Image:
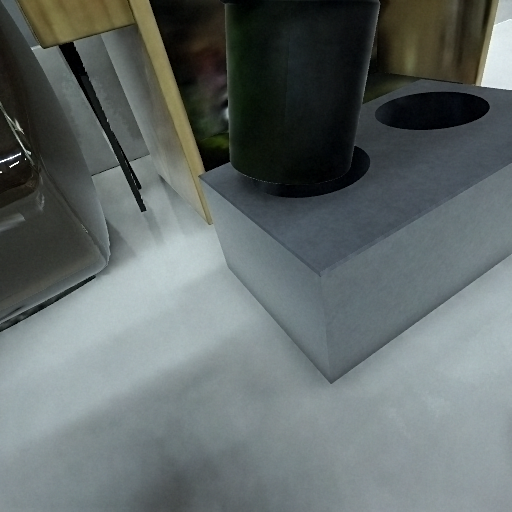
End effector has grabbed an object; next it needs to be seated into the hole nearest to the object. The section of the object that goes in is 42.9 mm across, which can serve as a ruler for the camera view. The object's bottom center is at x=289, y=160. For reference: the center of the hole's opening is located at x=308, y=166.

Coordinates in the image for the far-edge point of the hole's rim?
x=304, y=142
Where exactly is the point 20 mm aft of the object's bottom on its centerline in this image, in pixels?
x=293, y=101
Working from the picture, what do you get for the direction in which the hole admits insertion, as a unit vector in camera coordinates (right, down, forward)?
[0.19, 0.75, 0.63]
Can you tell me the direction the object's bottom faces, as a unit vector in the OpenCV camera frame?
[-0.01, 0.81, 0.58]
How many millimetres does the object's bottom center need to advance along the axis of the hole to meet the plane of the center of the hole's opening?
8.0 mm
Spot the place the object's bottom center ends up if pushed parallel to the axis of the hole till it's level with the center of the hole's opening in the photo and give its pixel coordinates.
x=292, y=180
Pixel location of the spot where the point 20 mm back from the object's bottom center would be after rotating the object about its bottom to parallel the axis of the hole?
x=281, y=103
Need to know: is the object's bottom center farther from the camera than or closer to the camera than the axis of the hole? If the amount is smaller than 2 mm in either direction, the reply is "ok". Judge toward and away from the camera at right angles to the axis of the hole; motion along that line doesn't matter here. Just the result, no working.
closer
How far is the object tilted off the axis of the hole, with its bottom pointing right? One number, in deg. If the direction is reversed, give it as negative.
-11
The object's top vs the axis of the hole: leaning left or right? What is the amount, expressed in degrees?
11° right
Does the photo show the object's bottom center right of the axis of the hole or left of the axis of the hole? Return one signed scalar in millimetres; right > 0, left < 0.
-6.7
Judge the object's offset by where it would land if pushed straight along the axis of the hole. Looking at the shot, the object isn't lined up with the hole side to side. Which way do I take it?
Right
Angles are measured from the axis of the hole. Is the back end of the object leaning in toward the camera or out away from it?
away
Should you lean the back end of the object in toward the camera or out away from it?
toward
